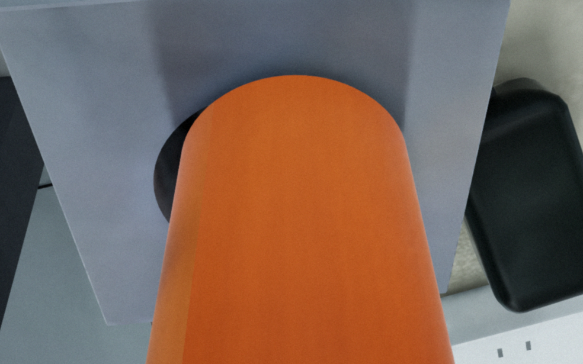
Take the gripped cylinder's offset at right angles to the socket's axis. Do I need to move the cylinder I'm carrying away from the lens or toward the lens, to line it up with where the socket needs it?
I need to move it away from the lens.

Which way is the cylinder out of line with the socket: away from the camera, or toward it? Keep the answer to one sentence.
It is out of line toward the camera.

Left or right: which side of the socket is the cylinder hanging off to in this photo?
right

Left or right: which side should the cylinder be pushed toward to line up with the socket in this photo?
left

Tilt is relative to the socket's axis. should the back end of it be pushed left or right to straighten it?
right

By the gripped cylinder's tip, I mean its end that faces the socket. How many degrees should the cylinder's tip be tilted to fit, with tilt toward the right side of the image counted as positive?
-5°
